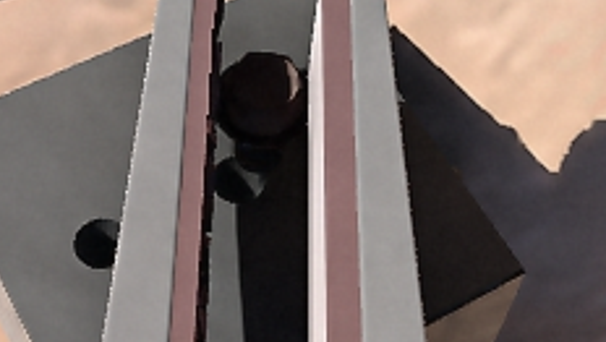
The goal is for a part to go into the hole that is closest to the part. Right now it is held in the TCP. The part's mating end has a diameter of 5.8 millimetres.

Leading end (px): (258, 154)
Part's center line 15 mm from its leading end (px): (263, 95)
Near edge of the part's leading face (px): (256, 175)
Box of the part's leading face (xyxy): [234, 132, 282, 176]
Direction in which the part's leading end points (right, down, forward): [-0.09, 0.51, 0.86]
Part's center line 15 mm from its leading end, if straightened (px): (264, 86)
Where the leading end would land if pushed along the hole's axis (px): (257, 164)
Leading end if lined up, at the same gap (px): (238, 169)
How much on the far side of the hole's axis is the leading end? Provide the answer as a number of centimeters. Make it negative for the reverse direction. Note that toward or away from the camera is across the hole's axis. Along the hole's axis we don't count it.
0.2
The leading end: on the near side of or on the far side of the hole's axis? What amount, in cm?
Far side, 0.2 cm
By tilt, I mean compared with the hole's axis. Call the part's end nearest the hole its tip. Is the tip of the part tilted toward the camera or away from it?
away
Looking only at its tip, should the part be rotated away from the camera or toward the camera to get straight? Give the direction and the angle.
Toward the camera, 4°
